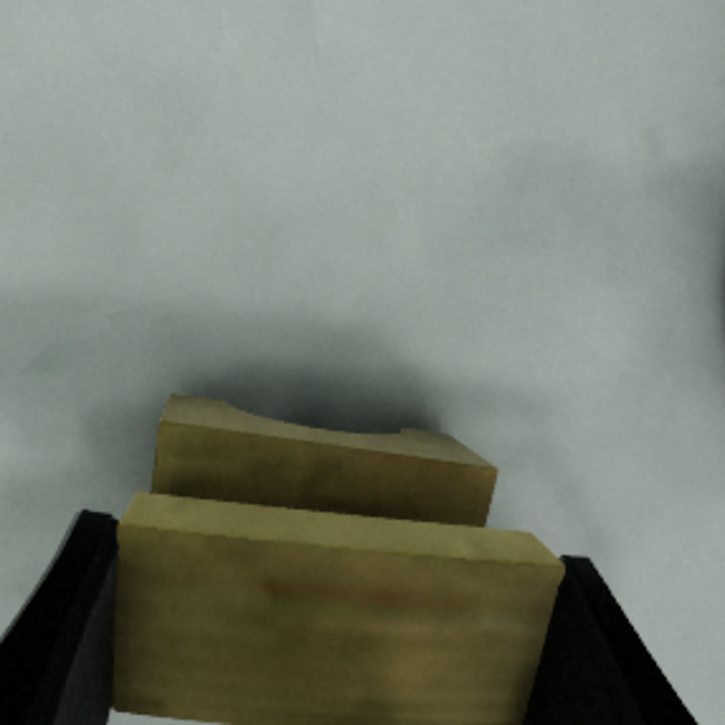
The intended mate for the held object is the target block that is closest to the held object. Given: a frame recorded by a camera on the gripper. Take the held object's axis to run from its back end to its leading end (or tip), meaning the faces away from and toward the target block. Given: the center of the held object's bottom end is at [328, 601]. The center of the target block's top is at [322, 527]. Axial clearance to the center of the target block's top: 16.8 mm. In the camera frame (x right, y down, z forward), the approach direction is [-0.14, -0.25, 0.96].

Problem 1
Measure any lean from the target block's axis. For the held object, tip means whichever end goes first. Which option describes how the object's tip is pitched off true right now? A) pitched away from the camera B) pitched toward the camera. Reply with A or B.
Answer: A

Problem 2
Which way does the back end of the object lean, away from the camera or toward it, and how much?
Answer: Toward the camera, 2 degrees.

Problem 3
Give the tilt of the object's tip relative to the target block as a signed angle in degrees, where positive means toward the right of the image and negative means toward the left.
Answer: +3°

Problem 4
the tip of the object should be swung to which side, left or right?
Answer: left

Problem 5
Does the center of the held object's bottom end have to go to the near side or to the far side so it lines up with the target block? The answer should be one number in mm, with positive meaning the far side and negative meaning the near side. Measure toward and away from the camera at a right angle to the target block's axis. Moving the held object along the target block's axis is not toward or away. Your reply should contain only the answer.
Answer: -5.0

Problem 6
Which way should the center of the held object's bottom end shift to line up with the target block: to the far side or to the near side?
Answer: near side

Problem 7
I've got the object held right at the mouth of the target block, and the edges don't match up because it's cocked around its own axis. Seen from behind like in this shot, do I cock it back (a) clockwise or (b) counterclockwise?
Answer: a

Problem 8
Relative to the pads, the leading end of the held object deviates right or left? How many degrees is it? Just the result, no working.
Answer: 0°
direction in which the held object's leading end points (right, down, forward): [-0.08, -0.24, 0.97]
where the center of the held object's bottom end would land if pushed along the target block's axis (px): [313, 560]
